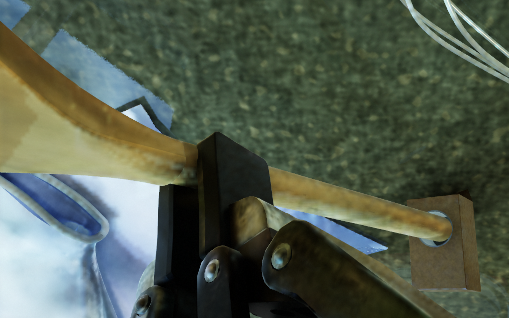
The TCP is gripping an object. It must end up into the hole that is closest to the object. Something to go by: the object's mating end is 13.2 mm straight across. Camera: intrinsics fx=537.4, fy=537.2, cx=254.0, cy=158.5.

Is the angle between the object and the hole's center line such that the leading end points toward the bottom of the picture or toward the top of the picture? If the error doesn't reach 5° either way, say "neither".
neither
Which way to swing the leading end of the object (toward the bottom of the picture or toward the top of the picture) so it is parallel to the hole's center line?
down
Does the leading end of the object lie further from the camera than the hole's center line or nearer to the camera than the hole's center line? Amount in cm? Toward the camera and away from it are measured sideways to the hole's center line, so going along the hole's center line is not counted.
0.76 cm nearer
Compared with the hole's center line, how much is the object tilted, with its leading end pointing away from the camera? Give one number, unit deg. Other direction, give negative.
-1
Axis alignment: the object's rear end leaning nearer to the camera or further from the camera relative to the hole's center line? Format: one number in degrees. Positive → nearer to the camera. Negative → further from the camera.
-1
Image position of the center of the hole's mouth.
(434, 228)
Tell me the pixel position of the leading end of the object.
(440, 229)
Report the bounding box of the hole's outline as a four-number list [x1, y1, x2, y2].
[417, 211, 451, 245]
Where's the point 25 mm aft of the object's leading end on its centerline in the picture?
(420, 223)
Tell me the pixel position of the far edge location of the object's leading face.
(429, 225)
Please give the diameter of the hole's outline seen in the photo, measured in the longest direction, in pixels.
34
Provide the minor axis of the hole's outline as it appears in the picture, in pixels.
33
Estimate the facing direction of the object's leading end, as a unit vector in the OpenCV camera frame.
[0.64, 0.21, 0.74]
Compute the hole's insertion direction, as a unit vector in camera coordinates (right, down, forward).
[0.61, 0.23, 0.75]
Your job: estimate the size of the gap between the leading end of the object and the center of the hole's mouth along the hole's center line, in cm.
1.12
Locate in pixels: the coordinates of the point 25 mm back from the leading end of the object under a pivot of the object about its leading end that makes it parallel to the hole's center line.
(422, 222)
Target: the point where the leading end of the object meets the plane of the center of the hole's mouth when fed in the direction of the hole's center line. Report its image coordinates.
(447, 232)
